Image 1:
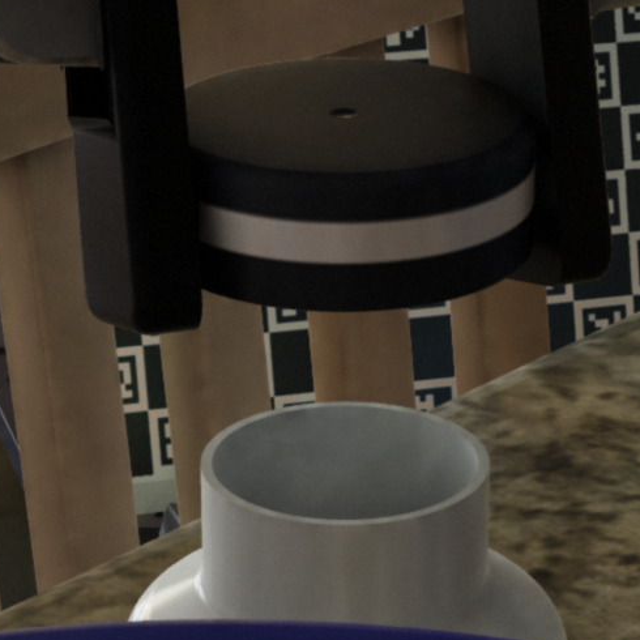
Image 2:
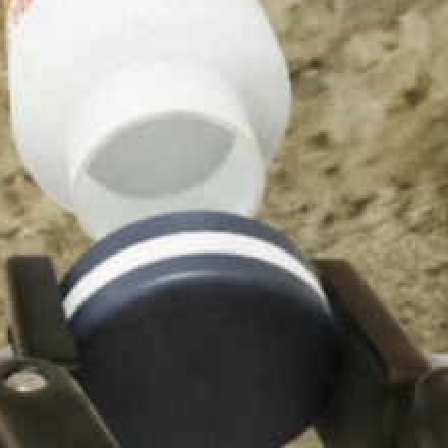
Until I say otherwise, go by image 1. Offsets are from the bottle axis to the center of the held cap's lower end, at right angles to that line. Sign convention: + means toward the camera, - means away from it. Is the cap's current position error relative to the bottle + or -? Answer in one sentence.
The error is +.
